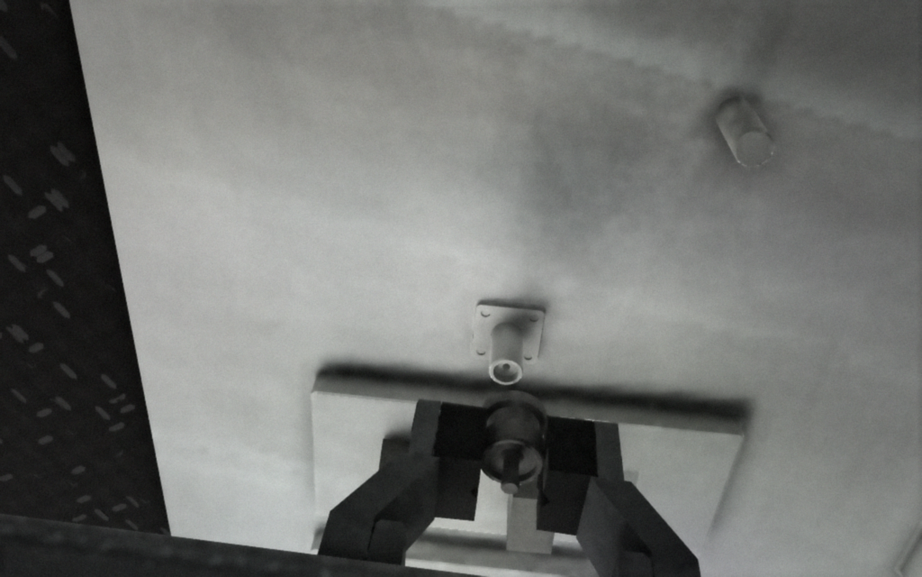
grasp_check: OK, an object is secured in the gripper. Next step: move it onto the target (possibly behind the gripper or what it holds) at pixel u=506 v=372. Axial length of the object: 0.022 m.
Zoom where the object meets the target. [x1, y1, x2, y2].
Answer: [410, 300, 630, 520]
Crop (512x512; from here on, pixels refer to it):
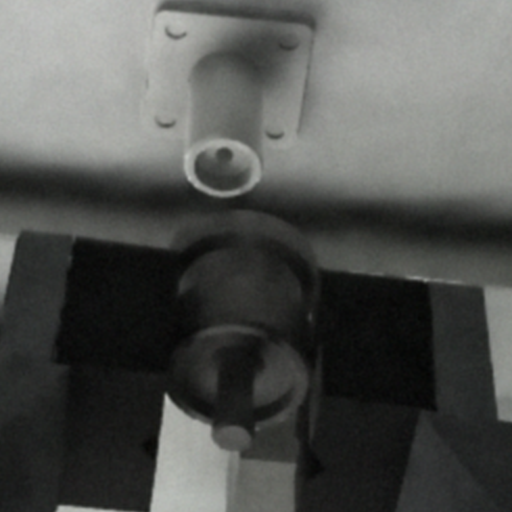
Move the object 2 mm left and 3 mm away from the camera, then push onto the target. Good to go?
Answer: Yes. It's already straight, so go ahead.
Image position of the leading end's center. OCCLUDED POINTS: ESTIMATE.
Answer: [241, 266]
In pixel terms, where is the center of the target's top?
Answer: [223, 168]
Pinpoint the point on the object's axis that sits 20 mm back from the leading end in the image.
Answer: [233, 421]
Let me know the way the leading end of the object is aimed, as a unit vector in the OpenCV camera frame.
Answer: [0.09, -0.54, 0.84]
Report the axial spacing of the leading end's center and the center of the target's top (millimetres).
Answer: 18 mm
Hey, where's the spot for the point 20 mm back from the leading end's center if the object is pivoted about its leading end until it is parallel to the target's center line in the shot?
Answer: [238, 424]
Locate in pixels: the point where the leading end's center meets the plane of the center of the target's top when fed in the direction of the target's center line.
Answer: [243, 149]
